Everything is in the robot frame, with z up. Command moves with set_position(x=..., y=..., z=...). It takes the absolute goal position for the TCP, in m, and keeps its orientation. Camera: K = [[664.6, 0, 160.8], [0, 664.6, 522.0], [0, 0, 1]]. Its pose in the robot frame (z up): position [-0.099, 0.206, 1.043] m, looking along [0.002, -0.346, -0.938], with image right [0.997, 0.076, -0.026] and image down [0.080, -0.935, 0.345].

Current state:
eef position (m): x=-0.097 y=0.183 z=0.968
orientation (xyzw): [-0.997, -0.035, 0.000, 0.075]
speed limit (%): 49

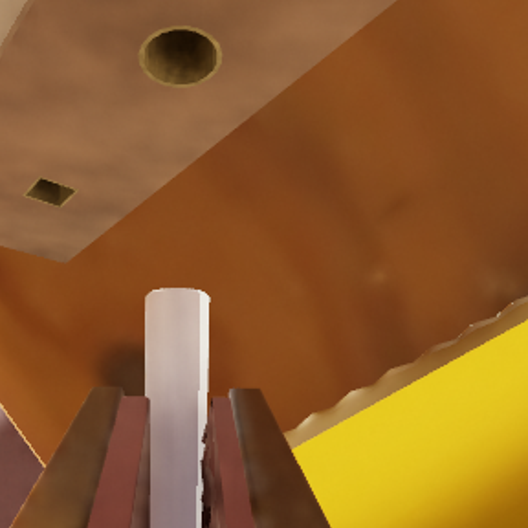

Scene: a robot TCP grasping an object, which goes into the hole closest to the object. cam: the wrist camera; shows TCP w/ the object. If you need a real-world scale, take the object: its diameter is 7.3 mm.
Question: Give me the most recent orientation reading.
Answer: [-0.997, -0.035, 0.000, 0.075]

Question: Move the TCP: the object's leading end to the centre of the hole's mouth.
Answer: set_position(x=-0.099, y=0.208, z=0.959)
